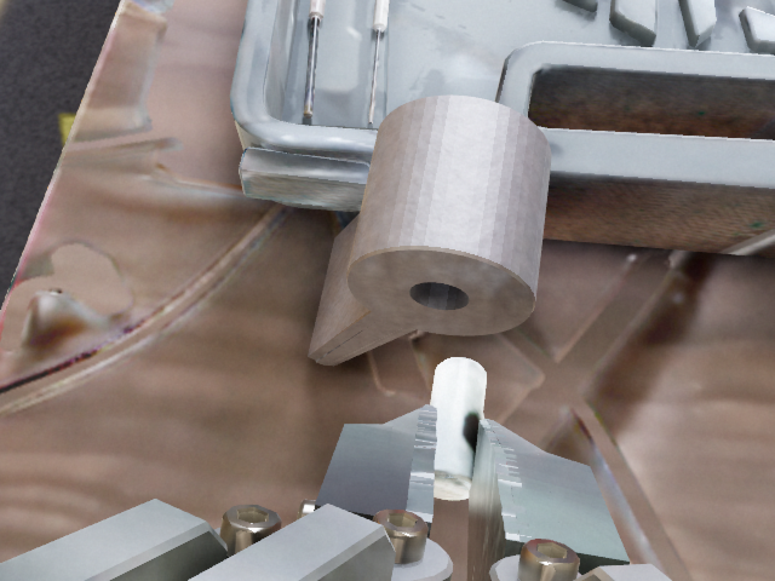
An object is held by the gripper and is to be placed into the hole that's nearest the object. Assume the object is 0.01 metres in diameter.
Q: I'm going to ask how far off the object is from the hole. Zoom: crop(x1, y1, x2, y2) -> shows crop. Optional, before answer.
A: crop(290, 200, 660, 570)
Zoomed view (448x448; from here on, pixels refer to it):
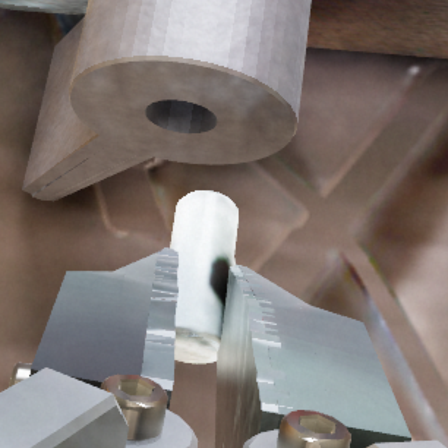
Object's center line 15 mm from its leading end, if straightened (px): (193, 306)
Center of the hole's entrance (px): (181, 117)
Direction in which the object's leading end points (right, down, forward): [0.16, -0.78, 0.60]
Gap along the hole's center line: 16.3 mm
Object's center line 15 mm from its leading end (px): (196, 298)
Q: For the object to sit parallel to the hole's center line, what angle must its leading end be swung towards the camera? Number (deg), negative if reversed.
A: +11
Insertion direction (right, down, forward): [0.17, -0.89, 0.43]
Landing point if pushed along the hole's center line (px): (223, 104)
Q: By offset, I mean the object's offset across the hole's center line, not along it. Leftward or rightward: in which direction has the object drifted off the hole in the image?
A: Rightward
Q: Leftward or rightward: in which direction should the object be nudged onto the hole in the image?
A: Leftward
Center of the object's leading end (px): (208, 205)
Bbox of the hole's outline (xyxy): [145, 100, 217, 133]
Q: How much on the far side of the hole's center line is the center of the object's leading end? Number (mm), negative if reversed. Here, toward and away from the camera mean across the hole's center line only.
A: -6.4
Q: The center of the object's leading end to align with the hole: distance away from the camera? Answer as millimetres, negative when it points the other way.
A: +6.4
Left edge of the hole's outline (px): (144, 111)
